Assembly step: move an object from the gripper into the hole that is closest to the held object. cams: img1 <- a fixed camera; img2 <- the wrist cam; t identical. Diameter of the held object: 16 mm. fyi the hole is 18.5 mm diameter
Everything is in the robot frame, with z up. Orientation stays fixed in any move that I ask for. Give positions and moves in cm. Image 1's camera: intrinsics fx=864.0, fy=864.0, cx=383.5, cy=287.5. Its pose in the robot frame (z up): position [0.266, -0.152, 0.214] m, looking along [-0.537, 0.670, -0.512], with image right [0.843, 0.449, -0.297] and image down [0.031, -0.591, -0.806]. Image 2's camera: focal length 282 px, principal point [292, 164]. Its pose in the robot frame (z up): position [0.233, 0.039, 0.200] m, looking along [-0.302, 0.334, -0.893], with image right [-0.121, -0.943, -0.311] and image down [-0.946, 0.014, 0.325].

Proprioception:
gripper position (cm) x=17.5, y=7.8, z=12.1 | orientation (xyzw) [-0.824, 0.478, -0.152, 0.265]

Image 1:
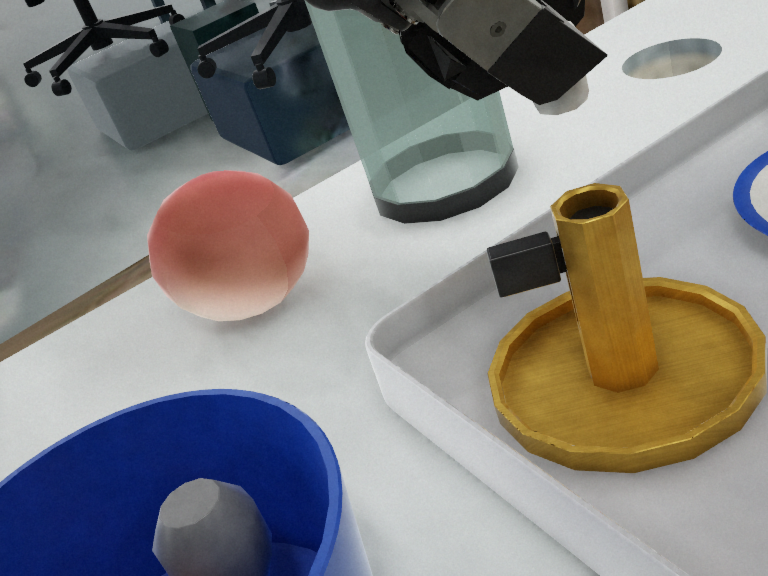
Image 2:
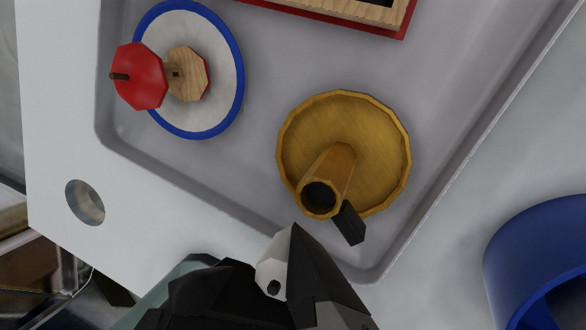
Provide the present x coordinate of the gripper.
17.5
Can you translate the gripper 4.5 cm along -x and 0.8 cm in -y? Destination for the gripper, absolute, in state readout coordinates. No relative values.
x=13.0, y=7.0, z=12.1
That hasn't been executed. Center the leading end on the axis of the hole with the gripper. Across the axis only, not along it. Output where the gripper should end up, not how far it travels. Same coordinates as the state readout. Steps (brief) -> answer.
Now at x=17.5, y=7.8, z=12.1
Move by x=0.2, y=0.0, z=0.0
x: 17.5 + 0.2 = 17.7
y: 7.8 + 0.0 = 7.8
z: 12.1 + 0.0 = 12.1
=> x=17.7, y=7.8, z=12.1
